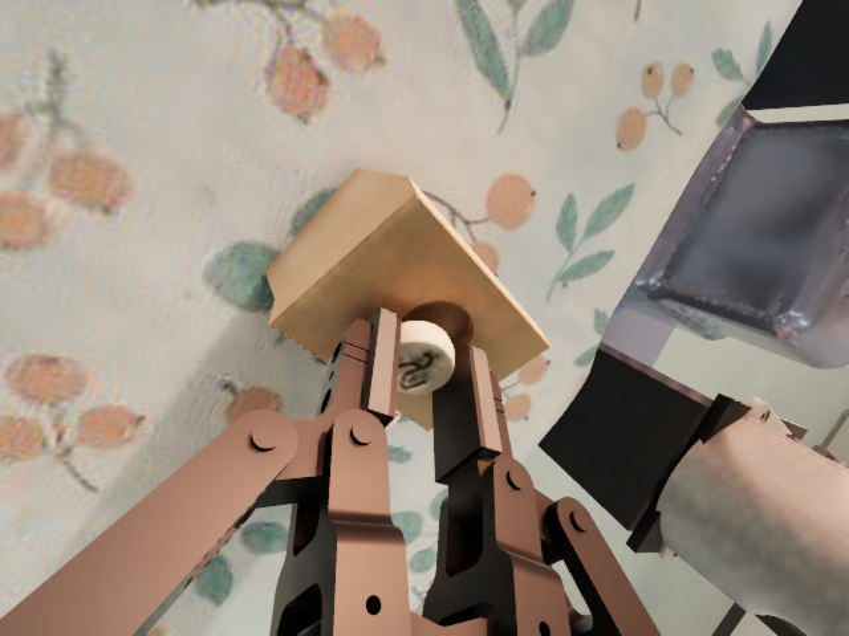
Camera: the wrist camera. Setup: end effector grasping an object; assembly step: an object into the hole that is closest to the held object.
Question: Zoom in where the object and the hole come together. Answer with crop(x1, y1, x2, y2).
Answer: crop(340, 240, 560, 460)
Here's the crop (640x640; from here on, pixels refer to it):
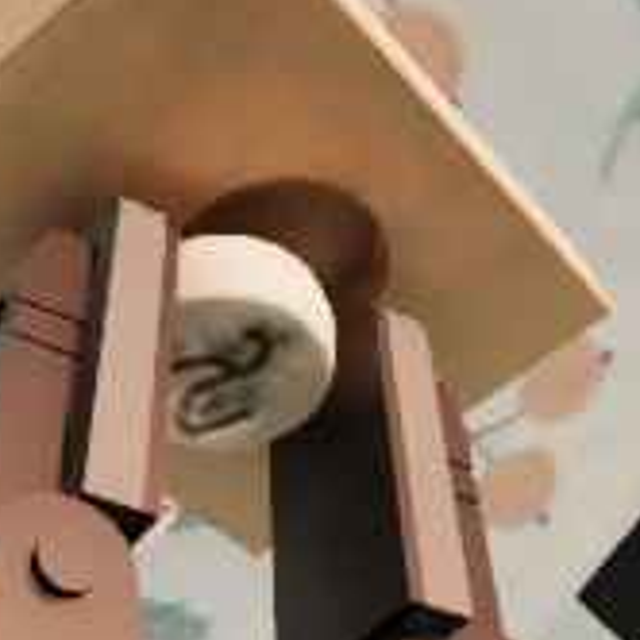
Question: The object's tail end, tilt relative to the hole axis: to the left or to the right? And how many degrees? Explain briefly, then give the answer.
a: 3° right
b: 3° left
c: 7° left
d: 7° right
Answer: Leading end at (220, 314)
10 mm back along its center line: (223, 377)
If it were straight, that would be at (234, 374)
The difference has a component of 11.7 px to the left
At about 9.61 px/mm, that's 11.7 / 9.61 = 1.2 mm
Its tail end leans asin(1.2 / 10) = 7° that way, so its leading end points to the right
=> c
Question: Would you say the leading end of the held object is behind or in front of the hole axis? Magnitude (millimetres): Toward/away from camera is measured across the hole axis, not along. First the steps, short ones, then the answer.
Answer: Leading end at (220, 314), hole at (276, 276)
Gap along the axis ≈ 5.6 mm
Pushed straight in, it lands at (212, 283)
Its miss has a component of 10.6 px toward the viewer
Scale that way ≈ 6.78 px/mm
Offset = 10.6 / 6.78 = 1.6 mm
=> 1.6 mm in front
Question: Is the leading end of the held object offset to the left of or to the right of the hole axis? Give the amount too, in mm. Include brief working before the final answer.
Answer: Leading end at (220, 314), hole at (276, 276)
Gap along the axis ≈ 5.6 mm
Pushed straight in, it lands at (212, 283)
Its miss has a component of 63.3 px to the left
Scale that way ≈ 8.69 px/mm
Offset = 63.3 / 8.69 = 7.3 mm
=> 7.3 mm left
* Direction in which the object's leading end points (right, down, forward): [-0.05, -0.60, 0.80]
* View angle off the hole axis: 39°
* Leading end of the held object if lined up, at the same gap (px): (286, 307)
